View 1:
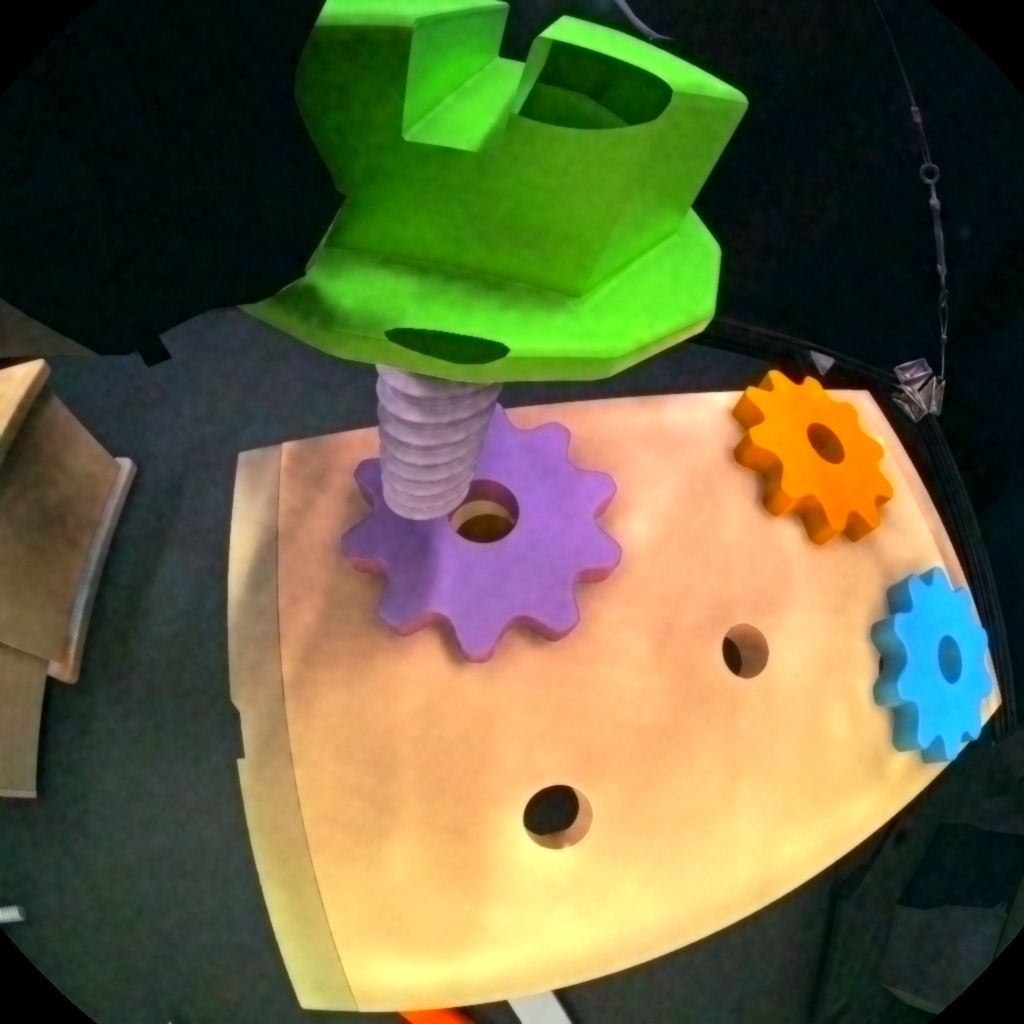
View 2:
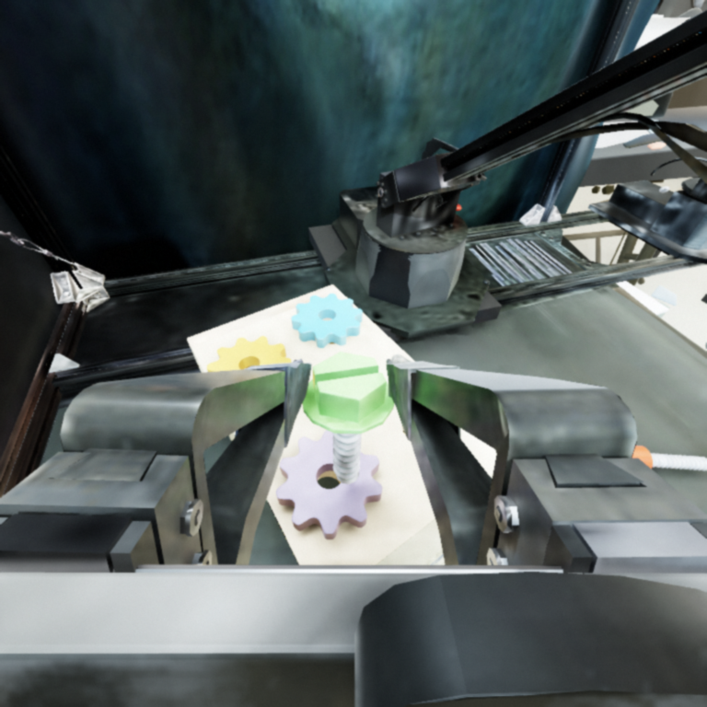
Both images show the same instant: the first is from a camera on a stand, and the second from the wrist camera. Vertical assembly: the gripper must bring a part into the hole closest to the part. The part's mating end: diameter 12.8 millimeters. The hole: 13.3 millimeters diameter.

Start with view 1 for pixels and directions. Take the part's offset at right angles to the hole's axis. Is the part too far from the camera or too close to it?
Too close to the camera, by 5 mm.
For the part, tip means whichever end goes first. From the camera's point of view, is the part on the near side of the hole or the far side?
The near side.
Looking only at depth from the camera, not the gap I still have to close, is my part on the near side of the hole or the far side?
It's on the near side.
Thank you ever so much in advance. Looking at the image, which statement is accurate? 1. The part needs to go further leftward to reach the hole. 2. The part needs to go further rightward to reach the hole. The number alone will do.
2
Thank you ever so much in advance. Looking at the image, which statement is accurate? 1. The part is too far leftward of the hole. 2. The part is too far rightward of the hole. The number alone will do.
1
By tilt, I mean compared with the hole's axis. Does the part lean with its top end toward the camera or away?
toward
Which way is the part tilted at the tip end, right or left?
Left
